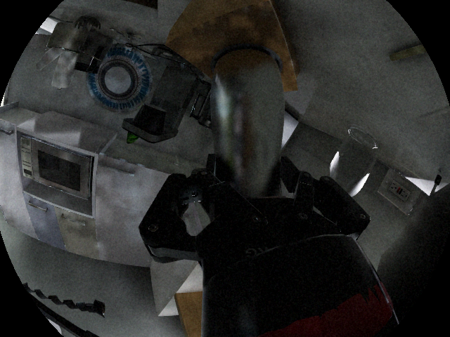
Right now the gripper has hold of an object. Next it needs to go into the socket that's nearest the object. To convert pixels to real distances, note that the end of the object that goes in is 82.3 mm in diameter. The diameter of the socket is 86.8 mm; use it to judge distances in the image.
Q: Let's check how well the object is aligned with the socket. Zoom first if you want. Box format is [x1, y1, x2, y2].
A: [90, 10, 350, 270]
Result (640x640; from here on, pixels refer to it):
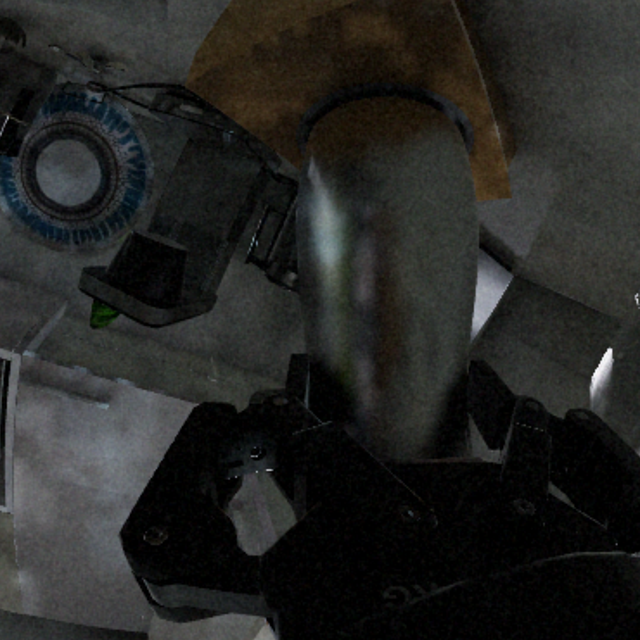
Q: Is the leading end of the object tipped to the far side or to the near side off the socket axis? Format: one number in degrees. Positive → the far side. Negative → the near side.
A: 0
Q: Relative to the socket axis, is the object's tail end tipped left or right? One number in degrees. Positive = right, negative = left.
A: 0
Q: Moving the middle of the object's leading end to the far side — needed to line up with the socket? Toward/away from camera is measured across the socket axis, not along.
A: Yes
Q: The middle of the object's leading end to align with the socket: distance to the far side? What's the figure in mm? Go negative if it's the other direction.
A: 7
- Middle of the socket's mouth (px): [385, 142]
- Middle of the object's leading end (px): [385, 143]
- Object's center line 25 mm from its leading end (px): [386, 182]
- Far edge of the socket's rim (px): [386, 182]
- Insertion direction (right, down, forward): [0.03, -1.00, 0.03]
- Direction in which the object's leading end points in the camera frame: [0.03, -1.00, 0.02]
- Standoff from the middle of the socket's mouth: 6 mm
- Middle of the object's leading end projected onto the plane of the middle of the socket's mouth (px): [385, 135]
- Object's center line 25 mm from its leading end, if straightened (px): [386, 182]
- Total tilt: 0°
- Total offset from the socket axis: 7 mm
